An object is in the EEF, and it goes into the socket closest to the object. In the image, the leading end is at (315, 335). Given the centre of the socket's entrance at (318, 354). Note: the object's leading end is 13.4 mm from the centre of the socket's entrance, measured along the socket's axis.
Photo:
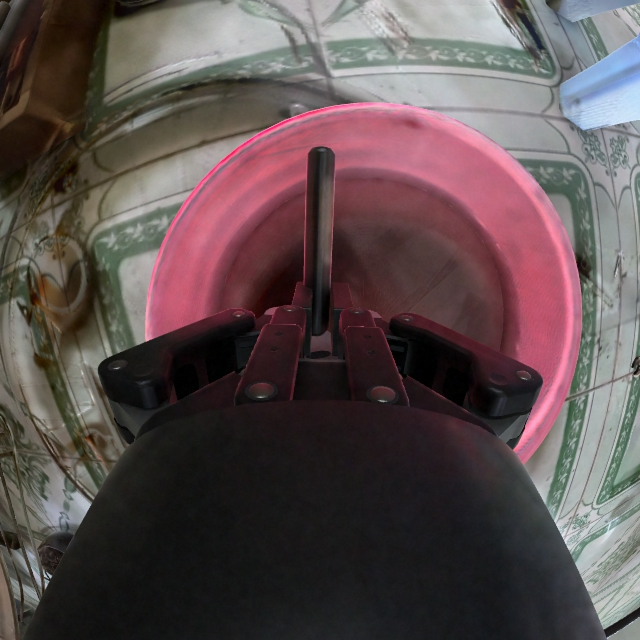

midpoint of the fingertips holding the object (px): (322, 304)
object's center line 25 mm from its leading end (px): (316, 288)
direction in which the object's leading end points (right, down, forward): [-0.03, 0.92, 0.39]
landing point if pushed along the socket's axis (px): (318, 359)
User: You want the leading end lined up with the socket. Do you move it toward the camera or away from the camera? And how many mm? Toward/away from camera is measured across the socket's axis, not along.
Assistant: 8.0 mm away
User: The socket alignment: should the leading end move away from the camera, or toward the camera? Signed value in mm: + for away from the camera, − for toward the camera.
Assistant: 8.0
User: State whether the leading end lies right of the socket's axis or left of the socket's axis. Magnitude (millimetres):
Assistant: 0.3 mm left
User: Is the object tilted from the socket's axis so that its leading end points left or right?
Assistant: left
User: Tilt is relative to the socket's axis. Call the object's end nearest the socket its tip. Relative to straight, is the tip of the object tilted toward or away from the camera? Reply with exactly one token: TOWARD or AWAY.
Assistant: AWAY
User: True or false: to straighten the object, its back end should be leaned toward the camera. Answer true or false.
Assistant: false
